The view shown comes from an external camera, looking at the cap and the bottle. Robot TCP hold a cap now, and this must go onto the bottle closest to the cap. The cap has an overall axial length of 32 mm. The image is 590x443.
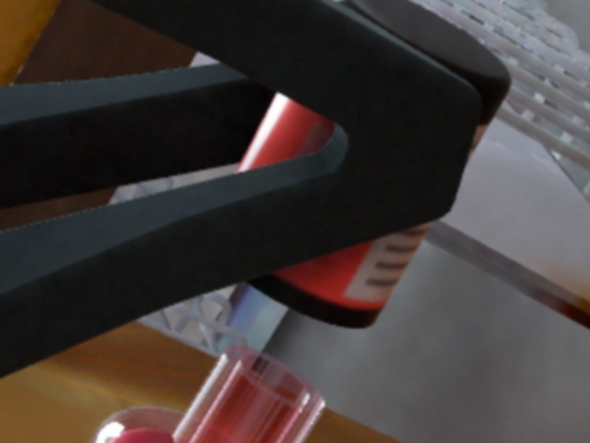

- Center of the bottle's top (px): (275, 378)
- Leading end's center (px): (290, 274)
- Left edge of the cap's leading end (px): (206, 226)
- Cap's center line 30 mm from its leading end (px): (418, 43)
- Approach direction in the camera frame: [-0.51, 0.82, 0.26]
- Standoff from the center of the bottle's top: 9.7 mm
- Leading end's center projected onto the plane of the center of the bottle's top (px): (247, 345)
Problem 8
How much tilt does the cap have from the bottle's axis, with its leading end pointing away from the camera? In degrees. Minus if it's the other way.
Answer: 3
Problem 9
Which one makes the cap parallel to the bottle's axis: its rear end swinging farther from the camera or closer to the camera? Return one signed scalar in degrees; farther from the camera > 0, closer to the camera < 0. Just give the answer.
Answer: 3
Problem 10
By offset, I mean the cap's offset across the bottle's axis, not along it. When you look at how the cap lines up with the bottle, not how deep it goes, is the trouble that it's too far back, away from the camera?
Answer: Yes
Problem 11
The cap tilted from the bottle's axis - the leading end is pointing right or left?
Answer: Right
